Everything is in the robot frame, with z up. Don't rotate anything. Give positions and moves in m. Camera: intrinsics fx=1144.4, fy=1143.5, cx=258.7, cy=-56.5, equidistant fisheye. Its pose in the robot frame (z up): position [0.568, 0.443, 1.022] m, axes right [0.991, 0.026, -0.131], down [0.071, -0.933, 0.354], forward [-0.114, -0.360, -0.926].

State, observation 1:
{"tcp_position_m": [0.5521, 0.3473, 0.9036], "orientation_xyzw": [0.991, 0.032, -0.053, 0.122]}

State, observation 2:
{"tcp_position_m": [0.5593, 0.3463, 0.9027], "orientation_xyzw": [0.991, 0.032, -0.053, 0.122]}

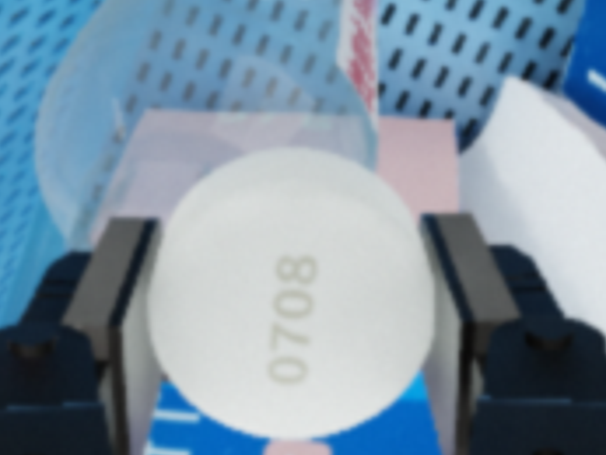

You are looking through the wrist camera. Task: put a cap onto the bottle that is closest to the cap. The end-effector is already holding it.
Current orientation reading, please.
[0.991, 0.032, -0.053, 0.122]
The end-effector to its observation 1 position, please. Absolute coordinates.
[0.5521, 0.3473, 0.9036]
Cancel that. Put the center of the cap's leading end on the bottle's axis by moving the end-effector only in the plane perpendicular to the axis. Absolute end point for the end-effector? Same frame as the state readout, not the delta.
[0.5402, 0.3369, 0.9027]
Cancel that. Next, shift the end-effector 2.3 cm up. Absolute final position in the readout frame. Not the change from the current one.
[0.5593, 0.3463, 0.9257]
